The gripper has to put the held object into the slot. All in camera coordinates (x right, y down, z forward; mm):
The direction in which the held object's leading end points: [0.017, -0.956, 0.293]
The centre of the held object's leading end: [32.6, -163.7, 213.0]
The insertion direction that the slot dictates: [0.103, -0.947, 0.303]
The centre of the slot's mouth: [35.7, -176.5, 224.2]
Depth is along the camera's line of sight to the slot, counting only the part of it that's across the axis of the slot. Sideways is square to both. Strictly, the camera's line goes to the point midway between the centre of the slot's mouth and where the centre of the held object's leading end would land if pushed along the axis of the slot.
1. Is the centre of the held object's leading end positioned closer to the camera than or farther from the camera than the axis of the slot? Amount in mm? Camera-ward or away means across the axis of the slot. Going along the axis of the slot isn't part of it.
closer, 7 mm

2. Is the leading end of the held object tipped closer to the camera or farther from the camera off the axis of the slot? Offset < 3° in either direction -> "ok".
ok

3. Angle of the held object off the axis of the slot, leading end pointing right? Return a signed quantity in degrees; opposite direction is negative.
-5

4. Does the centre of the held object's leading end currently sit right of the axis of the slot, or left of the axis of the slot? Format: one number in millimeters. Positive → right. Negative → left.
-1
